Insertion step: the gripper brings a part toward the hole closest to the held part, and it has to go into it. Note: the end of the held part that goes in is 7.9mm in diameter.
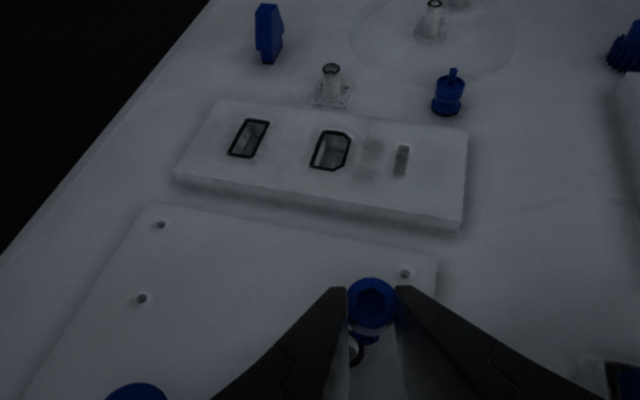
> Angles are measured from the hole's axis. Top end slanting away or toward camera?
toward

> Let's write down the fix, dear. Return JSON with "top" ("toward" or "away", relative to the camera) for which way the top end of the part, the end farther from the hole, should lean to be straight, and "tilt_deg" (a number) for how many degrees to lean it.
{"top": "away", "tilt_deg": 8}

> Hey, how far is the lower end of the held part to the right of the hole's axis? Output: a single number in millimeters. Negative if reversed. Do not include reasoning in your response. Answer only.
6.5

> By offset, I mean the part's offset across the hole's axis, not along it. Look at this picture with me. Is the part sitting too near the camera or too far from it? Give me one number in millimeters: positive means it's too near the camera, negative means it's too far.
-2.7 mm

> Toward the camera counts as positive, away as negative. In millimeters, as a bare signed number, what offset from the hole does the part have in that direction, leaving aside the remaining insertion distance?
-2.7

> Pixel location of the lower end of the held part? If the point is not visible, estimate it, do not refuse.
(366, 331)

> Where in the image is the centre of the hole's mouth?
(343, 347)

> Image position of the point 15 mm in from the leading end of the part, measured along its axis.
(368, 317)

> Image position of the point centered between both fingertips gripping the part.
(366, 306)

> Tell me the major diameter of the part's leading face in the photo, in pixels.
29 px

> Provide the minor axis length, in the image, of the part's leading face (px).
27 px

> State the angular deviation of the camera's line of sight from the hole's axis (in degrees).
20 degrees

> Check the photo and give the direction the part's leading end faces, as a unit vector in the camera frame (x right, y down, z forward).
[0.05, 0.51, 0.86]

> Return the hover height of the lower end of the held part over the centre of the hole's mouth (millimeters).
6.9 mm

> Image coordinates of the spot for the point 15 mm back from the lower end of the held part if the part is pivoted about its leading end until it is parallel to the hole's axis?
(368, 309)

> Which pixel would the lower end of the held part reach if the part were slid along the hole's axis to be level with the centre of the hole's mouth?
(365, 340)

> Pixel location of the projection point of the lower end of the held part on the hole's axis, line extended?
(342, 339)

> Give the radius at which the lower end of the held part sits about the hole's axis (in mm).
7.1 mm
